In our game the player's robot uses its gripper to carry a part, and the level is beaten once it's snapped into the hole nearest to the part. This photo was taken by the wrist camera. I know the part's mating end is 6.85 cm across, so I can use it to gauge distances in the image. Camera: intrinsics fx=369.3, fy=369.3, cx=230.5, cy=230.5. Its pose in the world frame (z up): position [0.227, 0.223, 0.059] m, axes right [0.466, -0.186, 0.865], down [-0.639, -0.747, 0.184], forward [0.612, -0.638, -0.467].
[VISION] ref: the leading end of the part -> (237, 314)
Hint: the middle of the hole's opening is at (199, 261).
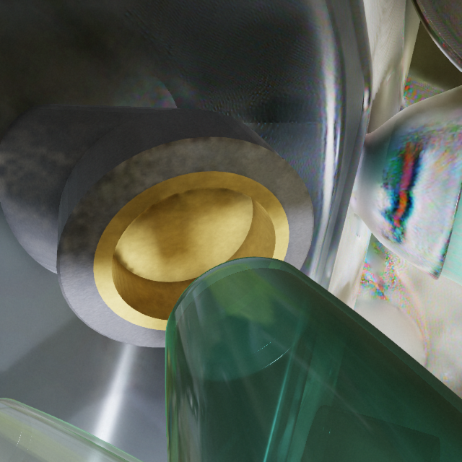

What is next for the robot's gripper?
Swing the part's tail end 5° away from the camera, pivoting on its leading end. Shift the part 5.7 mm left and 16.4 mm towards the camera. Then guide it straight in.

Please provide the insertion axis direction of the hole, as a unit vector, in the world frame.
[0.67, 0.00, -0.74]

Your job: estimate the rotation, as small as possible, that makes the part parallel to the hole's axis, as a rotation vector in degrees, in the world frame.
[4, -1, 4]
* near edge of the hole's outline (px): (168, 196)
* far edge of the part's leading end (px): (255, 354)
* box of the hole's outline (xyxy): [111, 187, 275, 320]
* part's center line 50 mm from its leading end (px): (296, 427)
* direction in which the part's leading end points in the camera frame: [-0.33, -0.49, 0.81]
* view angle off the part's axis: 47°

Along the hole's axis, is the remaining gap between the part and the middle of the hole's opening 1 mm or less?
no
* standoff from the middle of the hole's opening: 20.1 mm
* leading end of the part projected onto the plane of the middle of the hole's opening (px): (222, 280)
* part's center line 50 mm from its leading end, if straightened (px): (294, 436)
